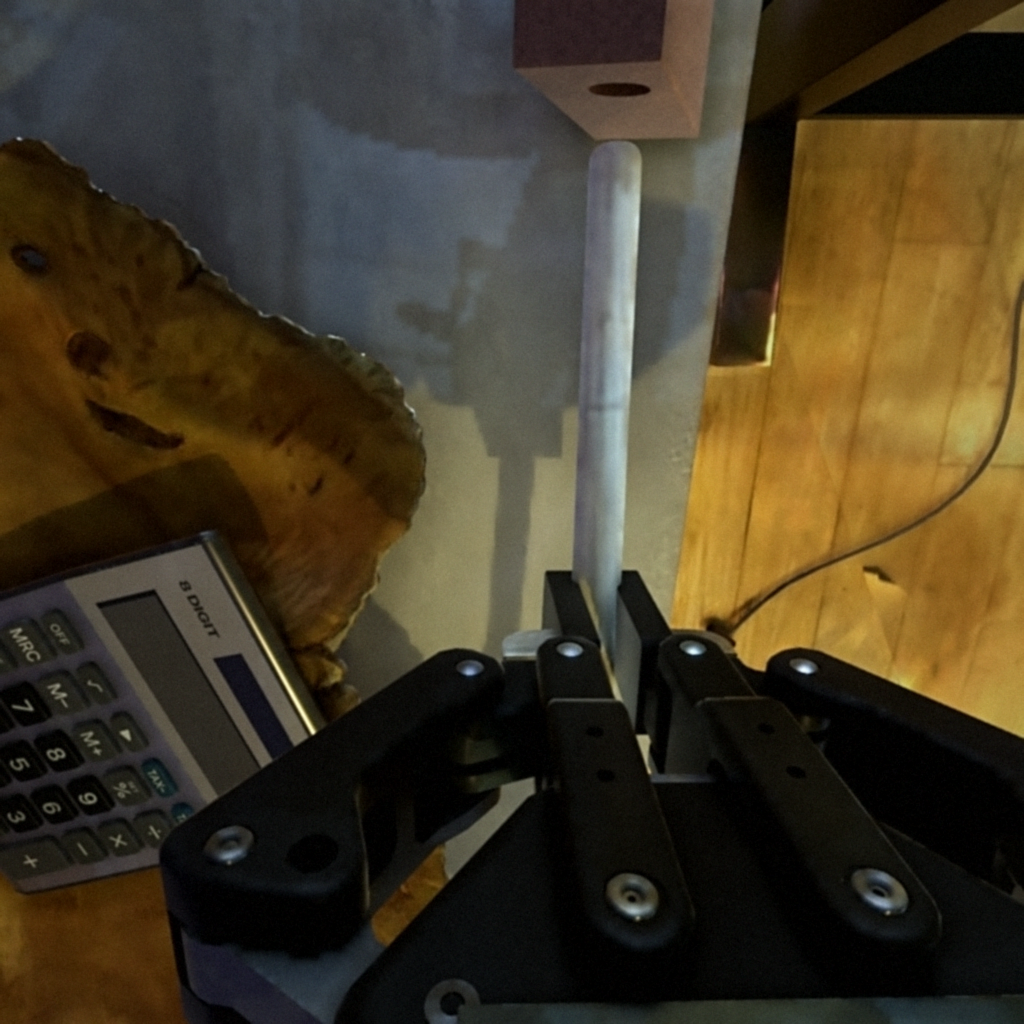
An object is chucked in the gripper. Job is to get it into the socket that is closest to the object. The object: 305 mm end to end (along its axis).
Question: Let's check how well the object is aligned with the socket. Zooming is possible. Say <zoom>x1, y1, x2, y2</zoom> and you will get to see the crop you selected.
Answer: <zoom>480, 20, 820, 360</zoom>
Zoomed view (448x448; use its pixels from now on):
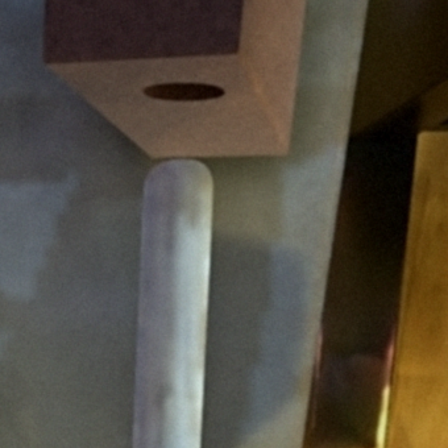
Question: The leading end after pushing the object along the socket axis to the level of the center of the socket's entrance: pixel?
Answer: x=185, y=88
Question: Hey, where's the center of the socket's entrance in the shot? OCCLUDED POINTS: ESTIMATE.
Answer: x=183, y=92
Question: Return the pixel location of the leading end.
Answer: x=179, y=162
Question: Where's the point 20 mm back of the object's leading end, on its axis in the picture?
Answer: x=174, y=291
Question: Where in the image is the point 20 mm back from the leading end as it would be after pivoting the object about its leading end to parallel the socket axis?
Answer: x=168, y=294
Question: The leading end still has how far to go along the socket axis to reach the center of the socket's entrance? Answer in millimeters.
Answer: 10.5 mm
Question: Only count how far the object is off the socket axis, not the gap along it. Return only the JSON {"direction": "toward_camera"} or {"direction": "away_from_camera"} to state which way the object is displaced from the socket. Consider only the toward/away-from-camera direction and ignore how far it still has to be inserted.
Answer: {"direction": "toward_camera"}
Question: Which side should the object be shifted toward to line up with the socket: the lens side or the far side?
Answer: the far side
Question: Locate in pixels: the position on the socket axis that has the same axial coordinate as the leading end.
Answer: x=177, y=164
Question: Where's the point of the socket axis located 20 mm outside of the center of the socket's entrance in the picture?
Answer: x=172, y=227
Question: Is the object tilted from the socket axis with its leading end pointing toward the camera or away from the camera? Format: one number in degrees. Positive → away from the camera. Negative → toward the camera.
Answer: 9
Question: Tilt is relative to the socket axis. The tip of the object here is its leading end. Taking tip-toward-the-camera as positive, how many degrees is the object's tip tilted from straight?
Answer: -9 degrees
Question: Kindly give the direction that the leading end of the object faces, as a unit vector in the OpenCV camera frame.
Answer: [0.02, -0.99, -0.15]
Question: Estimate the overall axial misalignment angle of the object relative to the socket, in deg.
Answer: 10°
